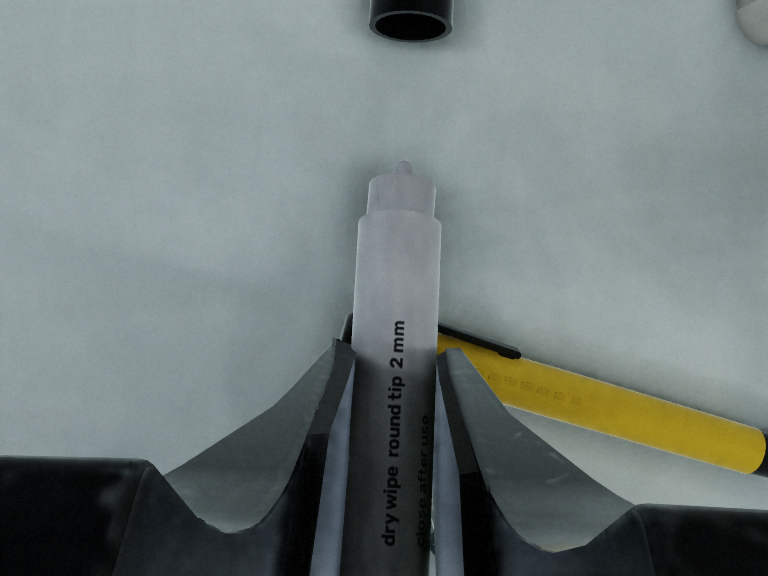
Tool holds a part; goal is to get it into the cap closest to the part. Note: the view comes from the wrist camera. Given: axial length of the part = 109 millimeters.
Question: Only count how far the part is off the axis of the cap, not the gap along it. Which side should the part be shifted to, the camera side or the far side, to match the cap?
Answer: The far side, 3.1 mm.
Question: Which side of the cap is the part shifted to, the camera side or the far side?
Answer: The camera side, 3.1 mm.
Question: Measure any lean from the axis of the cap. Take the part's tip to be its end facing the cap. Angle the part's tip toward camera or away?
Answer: toward
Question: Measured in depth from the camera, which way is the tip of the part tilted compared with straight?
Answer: Away from the camera
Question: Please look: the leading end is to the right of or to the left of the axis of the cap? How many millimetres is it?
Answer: right, 0.1 mm
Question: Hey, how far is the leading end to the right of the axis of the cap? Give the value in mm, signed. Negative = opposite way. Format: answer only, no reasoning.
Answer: 0.1
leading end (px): [404, 160]
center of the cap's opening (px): [410, 27]
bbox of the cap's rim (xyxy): [375, 13, 445, 40]
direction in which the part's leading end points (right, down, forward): [0.05, -0.96, 0.26]
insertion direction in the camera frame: [0.05, -1.00, 0.05]
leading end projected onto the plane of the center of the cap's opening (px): [411, 21]
